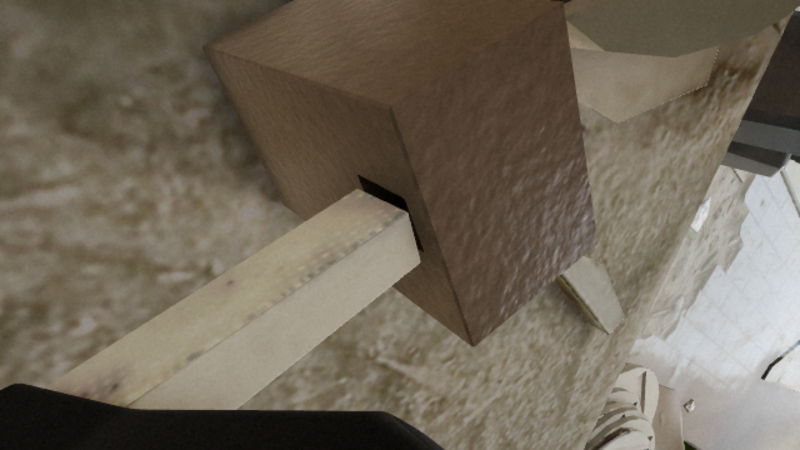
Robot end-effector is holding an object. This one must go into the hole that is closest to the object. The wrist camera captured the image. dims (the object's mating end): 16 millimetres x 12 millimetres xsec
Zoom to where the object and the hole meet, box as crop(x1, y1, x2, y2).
crop(60, 0, 510, 450)
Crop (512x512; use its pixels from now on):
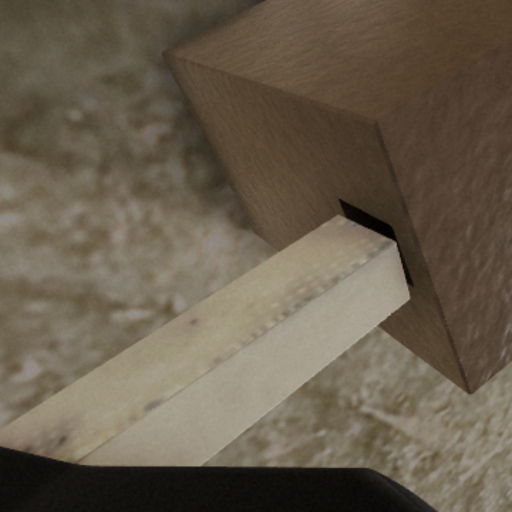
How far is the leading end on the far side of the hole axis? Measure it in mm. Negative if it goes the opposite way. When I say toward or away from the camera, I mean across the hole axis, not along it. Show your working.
Leading end at (375, 253), hole at (375, 241)
Gap along the axis ≈ 2.5 mm
Pushed straight in, it lands at (387, 245)
Its miss has a component of 8.0 px toward the camera
Scale that way ≈ 2.01 px/mm
Offset = 8.0 / 2.01 = 4.0 mm
Answer: -4.0
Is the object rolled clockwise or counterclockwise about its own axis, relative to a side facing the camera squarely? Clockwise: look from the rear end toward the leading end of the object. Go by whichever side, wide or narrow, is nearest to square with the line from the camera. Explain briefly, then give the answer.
Across its leading end, its midline runs from (366, 225) to (384, 280)
Square to the camera, that would run from (356, 225) to (395, 281)
So it's rolled about 36° clockwise
Answer: Clockwise
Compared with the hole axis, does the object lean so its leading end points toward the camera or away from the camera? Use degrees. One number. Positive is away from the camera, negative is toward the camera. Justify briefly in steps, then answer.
If it were straight, the object would be seen about 71° from end-on
It's seen about 67° from end-on
Its rear end leans 71 - 67 = 4° toward the camera, so its leading end points away from the camera
Answer: 4
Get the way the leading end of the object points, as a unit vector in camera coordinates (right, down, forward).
[0.75, -0.53, 0.40]
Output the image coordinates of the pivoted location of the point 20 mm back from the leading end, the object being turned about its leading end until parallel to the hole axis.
(273, 324)
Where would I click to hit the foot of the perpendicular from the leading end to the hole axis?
(363, 249)
